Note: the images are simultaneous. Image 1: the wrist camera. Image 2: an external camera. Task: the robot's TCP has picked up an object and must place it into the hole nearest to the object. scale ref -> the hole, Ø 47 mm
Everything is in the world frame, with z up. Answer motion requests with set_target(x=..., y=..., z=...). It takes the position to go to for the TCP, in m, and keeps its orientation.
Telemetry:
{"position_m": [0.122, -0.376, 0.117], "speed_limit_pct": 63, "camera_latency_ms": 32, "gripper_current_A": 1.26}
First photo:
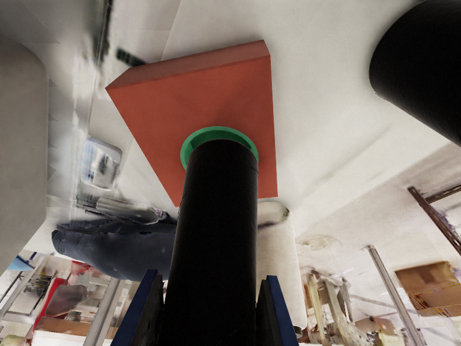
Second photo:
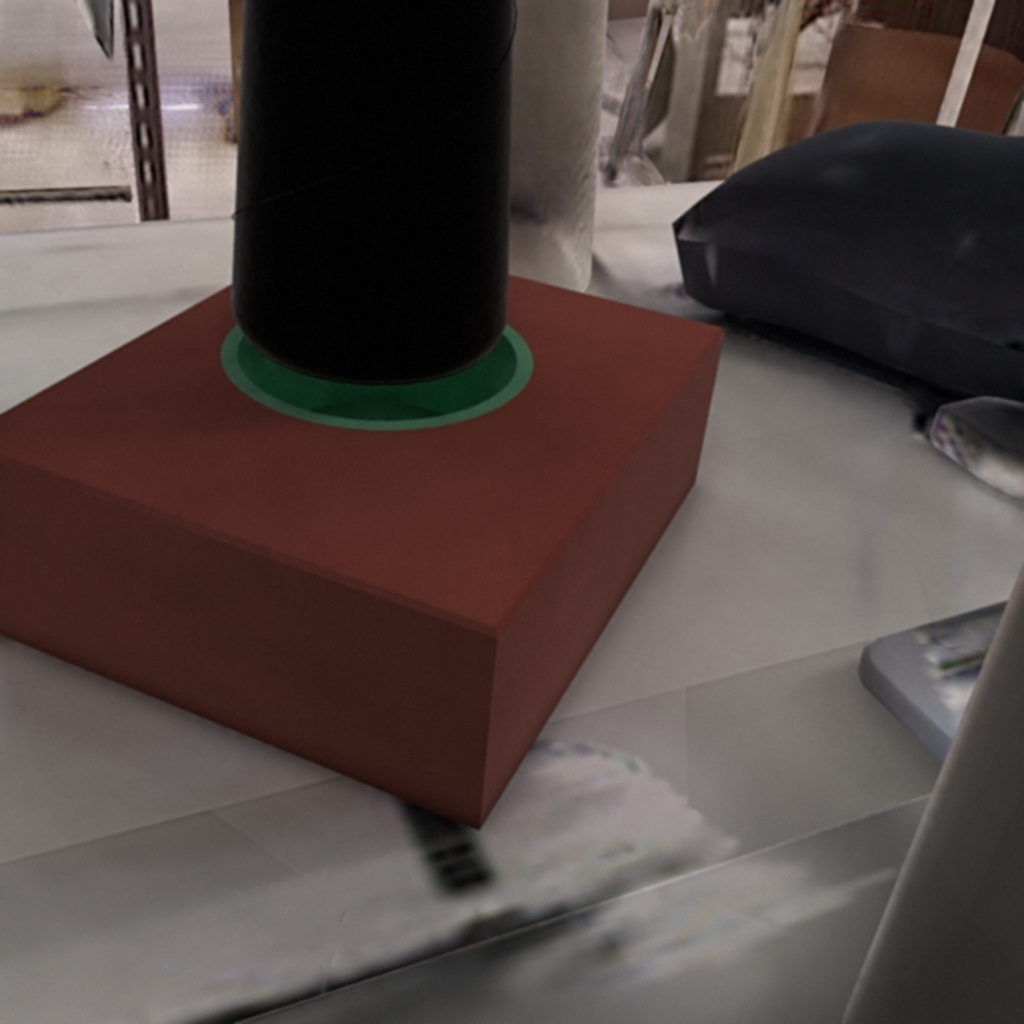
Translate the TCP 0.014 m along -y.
set_target(x=0.122, y=-0.390, z=0.117)
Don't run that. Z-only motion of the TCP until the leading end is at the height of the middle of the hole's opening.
set_target(x=0.122, y=-0.376, z=0.114)
